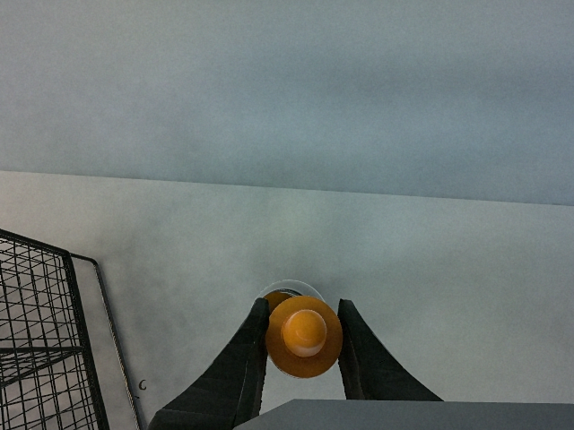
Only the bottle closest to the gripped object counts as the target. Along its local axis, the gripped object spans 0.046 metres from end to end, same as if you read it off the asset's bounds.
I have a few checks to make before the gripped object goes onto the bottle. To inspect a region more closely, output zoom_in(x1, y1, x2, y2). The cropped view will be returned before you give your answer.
zoom_in(180, 210, 390, 420)
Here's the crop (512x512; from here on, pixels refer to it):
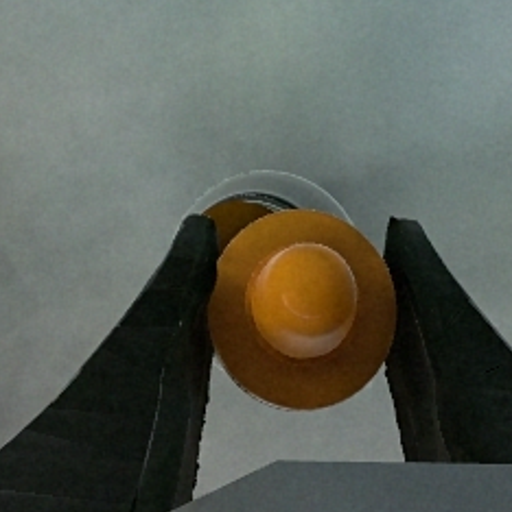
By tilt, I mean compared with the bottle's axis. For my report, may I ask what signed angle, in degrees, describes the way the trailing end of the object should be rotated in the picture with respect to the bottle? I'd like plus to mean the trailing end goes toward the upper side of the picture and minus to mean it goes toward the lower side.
-6°
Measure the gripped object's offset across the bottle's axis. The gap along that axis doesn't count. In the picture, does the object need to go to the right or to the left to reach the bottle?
It needs to go to the left.
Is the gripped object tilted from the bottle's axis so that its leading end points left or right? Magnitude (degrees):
5 degrees left
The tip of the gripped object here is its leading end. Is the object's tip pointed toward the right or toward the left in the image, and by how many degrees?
Toward the left, 5°
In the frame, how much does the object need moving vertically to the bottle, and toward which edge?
7.8 mm, toward the top edge
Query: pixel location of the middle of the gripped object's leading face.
(297, 312)
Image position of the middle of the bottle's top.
(237, 267)
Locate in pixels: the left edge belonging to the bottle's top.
(172, 267)
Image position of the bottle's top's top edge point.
(238, 199)
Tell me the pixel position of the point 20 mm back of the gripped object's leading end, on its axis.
(303, 304)
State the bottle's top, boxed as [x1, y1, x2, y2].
[173, 200, 303, 338]
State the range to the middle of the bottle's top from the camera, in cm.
15.7 cm
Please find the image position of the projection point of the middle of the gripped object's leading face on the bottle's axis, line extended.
(232, 266)
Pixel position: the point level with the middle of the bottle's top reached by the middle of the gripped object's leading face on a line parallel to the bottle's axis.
(299, 310)
